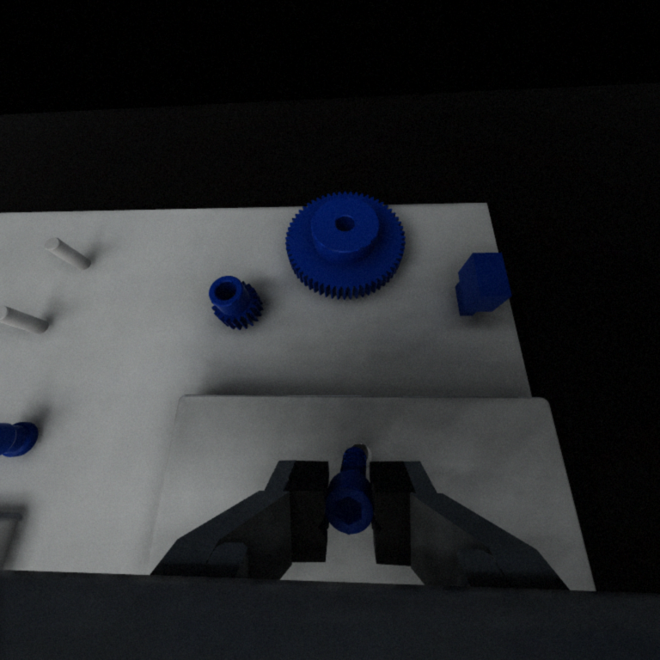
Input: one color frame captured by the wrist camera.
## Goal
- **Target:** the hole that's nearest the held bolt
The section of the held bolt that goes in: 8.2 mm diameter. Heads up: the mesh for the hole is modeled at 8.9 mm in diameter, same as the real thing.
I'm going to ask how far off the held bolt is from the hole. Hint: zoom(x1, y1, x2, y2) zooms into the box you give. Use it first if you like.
zoom(290, 410, 410, 530)
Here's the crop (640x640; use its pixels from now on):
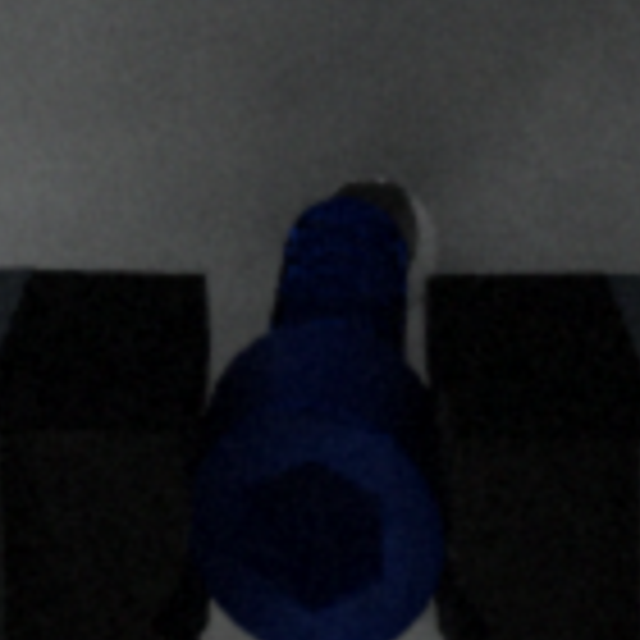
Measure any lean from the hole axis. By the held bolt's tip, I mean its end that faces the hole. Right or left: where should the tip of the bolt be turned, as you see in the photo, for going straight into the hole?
left
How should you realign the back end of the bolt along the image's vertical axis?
Tilt it up
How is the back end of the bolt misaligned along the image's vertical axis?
Tilted down
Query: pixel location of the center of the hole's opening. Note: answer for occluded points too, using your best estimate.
(373, 248)
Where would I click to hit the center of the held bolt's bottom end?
(346, 252)
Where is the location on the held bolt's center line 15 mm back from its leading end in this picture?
(331, 381)
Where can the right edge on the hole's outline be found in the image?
(437, 248)
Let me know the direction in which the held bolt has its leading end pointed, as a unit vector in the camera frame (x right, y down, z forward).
[0.15, -0.03, 0.99]
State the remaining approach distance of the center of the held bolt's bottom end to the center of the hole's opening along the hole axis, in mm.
Hard to tell from nearly end-on: probably 1 to 13 mm. A look from the side would settle it.
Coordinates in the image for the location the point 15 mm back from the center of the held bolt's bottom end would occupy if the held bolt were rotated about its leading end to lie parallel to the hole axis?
(358, 277)
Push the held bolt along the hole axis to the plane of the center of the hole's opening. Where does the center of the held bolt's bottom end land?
(342, 244)
